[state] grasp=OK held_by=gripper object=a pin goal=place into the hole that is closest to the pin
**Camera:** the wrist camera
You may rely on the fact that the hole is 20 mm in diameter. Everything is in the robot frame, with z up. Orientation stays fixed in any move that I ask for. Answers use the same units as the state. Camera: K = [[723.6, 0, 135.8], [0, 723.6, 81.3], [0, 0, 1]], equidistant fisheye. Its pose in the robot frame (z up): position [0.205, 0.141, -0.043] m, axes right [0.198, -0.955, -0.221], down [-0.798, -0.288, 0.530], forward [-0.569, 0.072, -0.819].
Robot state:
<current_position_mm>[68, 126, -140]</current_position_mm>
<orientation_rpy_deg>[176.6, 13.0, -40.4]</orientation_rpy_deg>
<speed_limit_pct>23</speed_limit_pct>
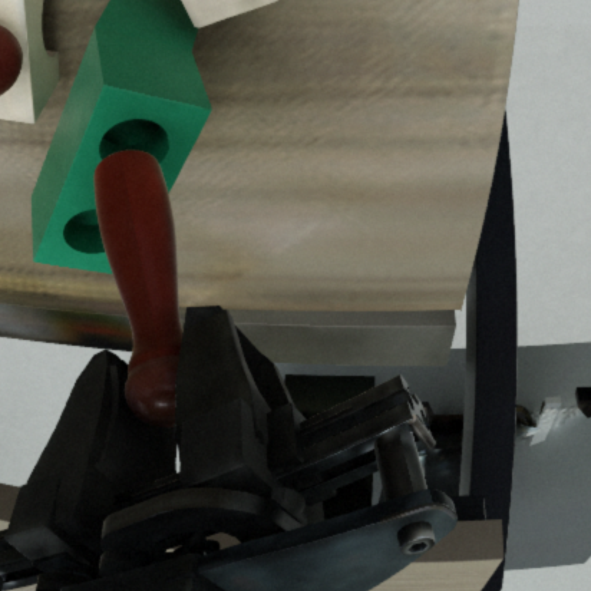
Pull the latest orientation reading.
[176.6, 13.0, -40.4]
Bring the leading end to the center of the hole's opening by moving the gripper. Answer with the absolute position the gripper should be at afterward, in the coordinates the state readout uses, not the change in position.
[67, 126, -152]
